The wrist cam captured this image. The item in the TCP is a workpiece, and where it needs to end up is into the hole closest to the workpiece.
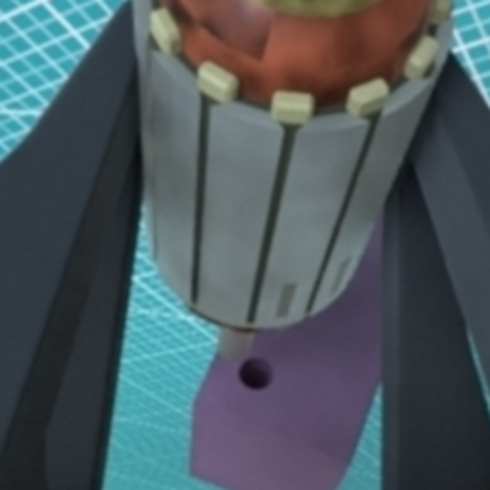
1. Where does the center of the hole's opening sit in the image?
(255, 373)
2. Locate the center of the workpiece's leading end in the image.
(233, 347)
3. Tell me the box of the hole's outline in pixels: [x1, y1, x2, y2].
[238, 357, 273, 389]
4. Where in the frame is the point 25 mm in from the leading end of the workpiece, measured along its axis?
(242, 294)
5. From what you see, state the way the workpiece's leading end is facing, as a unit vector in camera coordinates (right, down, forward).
[-0.10, 0.35, 0.93]
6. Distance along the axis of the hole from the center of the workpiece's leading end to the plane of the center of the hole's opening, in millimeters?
11.9 mm
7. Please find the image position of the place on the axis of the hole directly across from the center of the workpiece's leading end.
(260, 349)
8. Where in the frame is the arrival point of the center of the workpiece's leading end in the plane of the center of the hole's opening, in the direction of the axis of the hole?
(230, 371)
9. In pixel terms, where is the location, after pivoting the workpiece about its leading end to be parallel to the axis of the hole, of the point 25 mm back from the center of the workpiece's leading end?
(242, 284)
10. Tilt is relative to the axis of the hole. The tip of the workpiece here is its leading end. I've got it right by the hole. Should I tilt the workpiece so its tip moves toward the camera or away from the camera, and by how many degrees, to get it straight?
Tip toward the camera, 4°
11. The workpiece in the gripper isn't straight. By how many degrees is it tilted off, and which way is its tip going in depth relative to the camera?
4°, tip away from the camera
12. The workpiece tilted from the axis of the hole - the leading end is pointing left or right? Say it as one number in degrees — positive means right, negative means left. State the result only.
-1
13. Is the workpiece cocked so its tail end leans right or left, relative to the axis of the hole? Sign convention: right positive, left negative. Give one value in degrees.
1
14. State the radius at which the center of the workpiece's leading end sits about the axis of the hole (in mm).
5.3
